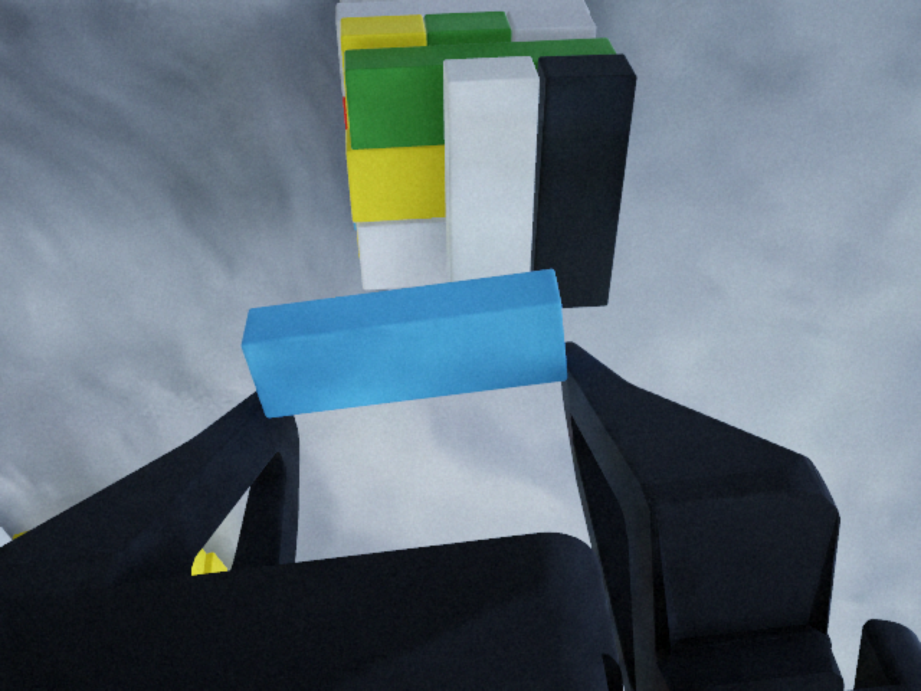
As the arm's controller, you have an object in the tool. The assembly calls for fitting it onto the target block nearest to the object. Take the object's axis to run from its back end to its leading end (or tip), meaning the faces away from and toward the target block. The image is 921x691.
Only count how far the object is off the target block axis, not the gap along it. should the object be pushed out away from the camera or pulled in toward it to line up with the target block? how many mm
pulled in toward the camera, 4 mm

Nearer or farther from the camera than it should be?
farther

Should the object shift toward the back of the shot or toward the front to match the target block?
Toward the front

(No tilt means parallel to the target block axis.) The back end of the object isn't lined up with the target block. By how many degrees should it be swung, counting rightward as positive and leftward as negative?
+3°

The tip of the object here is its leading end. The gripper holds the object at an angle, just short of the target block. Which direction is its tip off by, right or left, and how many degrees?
Right, 3 degrees

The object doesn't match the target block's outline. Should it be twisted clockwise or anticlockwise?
clockwise

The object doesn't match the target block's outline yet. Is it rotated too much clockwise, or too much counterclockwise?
It's rotated too much counterclockwise.
